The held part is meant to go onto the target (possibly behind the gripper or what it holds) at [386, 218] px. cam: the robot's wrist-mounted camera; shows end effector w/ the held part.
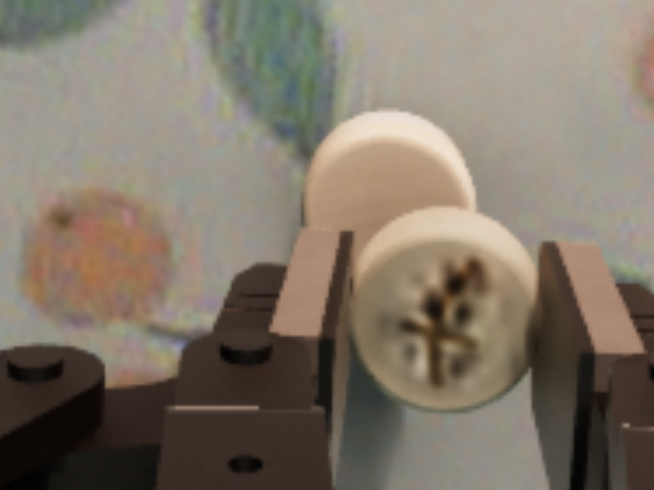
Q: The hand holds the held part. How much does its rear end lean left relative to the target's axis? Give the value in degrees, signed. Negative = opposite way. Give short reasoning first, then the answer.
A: Leading end at x=443, y=294
10 mm back along its center line: x=444, y=325
If it were straight, that would be at x=443, y=321
The difference has a component of 1.7 px right
At about 8.3 px/mm, that's 1.7 / 8.3 = 0.2 mm
Its rear end leans asin(0.2 / 10) = 1° that way, so its leading end points left
=> -1

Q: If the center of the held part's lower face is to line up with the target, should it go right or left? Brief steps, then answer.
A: Leading end at x=443, y=294, target at x=386, y=218
Gap along the axis ≈ 14.3 mm
Pushed straight on, it lands at x=444, y=260
Its miss has a component of 61.5 px right
Scale that way ≈ 7.22 px/mm
Offset = 61.5 / 7.22 = 8.5 mm
=> left

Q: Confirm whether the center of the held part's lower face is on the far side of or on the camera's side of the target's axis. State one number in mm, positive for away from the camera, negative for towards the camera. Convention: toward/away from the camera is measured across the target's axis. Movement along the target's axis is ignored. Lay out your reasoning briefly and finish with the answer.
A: Leading end at x=443, y=294, target at x=386, y=218
Gap along the axis ≈ 14.3 mm
Pushed straight on, it lands at x=444, y=260
Its miss has a component of 35.9 px away from the camera
Scale that way ≈ 7.01 px/mm
Offset = 35.9 / 7.01 = 5.1 mm
=> 5.1
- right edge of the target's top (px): x=473, y=226
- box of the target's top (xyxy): [300, 133, 471, 300]
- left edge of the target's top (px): x=300, y=209
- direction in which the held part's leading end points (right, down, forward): [0.04, -0.17, 0.98]
